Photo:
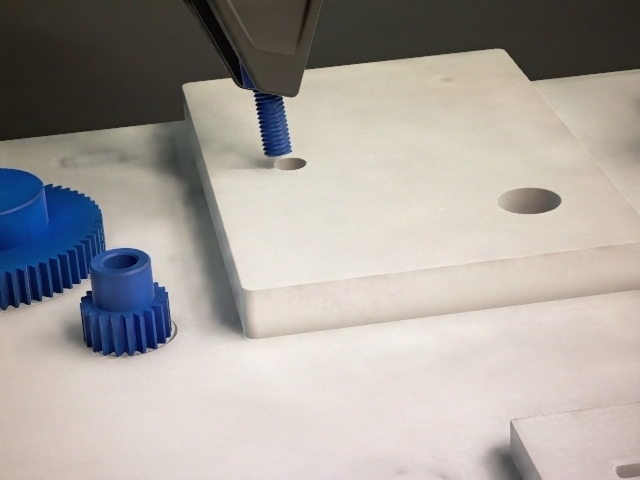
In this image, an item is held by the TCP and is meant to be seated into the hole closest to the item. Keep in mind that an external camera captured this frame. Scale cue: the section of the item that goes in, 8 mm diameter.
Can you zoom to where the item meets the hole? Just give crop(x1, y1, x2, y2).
crop(210, 80, 330, 200)
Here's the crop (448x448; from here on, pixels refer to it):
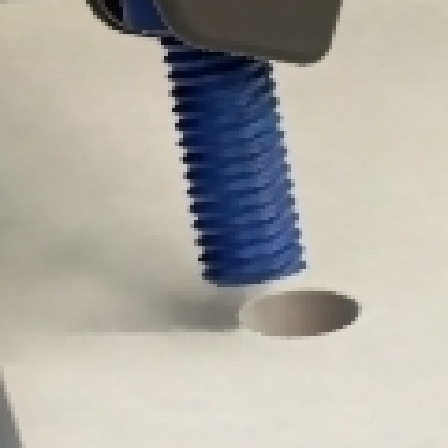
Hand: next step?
Tilt the item's rear end 6° to the right and 10° nearer to the camera, pivoting on its bottom. Move the item 3.1 mm to the right and 1.1 mm further from the camera. Then guide it straight in.
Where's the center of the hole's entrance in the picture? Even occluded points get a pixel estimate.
(299, 312)
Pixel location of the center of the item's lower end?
(254, 274)
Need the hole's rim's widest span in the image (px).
119
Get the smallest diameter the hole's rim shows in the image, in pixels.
45
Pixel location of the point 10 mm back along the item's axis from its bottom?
(232, 144)
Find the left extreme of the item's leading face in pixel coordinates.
(201, 282)
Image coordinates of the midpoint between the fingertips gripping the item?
(208, 43)
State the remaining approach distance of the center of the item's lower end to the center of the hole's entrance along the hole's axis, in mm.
3.8 mm
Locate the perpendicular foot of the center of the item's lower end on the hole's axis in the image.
(295, 265)
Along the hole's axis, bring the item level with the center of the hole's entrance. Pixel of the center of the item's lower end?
(258, 320)
